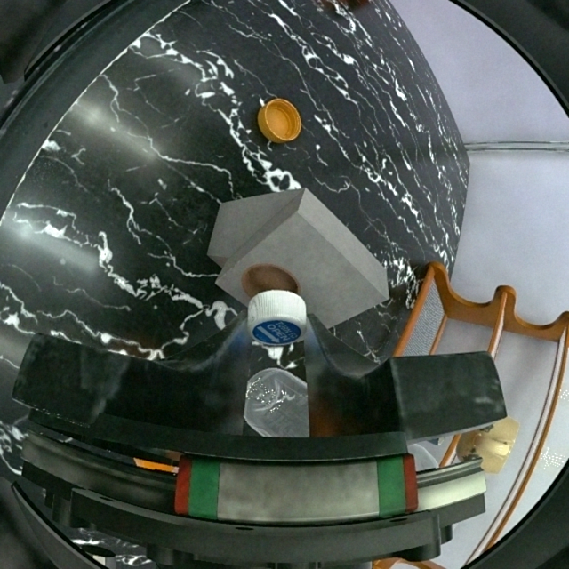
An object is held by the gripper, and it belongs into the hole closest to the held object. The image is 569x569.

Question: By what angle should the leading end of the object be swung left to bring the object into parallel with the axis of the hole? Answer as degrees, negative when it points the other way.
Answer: -13
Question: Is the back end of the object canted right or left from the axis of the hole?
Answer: Right
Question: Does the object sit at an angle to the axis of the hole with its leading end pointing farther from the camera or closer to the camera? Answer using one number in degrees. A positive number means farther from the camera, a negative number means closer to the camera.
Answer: -4
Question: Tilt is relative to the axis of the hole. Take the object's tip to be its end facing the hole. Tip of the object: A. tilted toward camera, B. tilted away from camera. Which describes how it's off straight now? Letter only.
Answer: A
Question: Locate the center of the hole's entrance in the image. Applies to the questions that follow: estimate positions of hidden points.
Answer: (270, 287)
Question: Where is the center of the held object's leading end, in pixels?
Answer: (277, 307)
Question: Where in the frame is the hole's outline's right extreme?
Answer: (297, 295)
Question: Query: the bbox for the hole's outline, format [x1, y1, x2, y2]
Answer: [243, 265, 298, 306]
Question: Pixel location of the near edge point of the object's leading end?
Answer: (283, 290)
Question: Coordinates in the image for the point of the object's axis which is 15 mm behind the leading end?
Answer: (276, 331)
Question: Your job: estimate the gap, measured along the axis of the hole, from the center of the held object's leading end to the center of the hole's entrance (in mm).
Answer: 11.8 mm
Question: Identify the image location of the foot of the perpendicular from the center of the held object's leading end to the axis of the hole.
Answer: (265, 302)
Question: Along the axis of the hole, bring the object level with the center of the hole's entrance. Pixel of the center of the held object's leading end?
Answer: (281, 291)
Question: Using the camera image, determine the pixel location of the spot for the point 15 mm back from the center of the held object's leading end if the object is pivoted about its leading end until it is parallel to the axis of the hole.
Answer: (270, 329)
